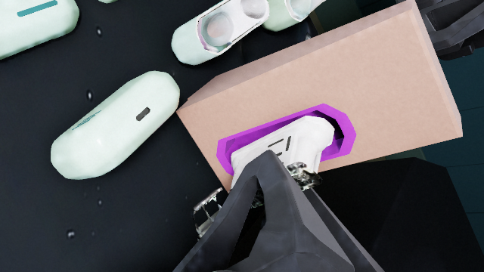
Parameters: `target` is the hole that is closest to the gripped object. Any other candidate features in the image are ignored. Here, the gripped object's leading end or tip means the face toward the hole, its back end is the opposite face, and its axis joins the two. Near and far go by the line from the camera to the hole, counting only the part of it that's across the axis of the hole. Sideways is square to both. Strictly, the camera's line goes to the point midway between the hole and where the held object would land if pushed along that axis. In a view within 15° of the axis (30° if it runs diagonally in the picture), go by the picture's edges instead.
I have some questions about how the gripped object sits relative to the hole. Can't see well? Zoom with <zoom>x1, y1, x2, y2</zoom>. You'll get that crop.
<zoom>180, 62, 390, 272</zoom>
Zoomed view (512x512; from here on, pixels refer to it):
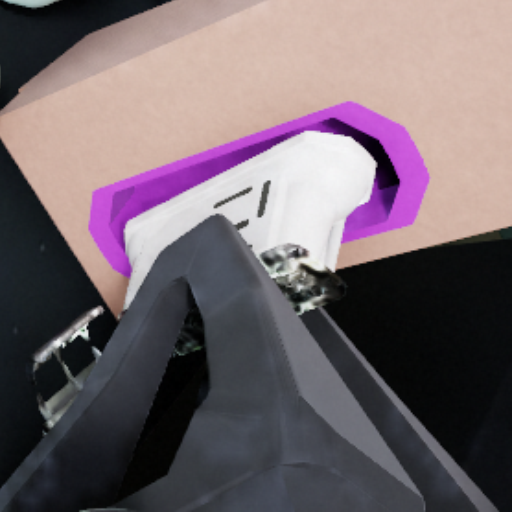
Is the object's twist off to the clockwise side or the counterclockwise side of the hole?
counterclockwise
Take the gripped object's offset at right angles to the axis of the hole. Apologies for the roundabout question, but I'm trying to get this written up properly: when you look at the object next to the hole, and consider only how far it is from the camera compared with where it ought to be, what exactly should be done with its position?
Move it farther from the camera
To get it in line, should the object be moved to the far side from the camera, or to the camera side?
To the far side from the camera, 3.2 mm.
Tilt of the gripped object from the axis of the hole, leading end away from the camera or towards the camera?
Towards
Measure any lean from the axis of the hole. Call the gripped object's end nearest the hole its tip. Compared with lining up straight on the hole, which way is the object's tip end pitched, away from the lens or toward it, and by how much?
Toward the lens, 12°
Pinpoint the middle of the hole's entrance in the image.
(242, 206)
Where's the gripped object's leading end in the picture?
(241, 205)
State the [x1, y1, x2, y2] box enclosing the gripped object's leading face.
[128, 129, 374, 268]
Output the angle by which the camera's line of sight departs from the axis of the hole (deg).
37°
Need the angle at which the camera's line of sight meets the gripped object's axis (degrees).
50°
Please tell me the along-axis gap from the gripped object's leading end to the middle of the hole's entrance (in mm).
4.2 mm
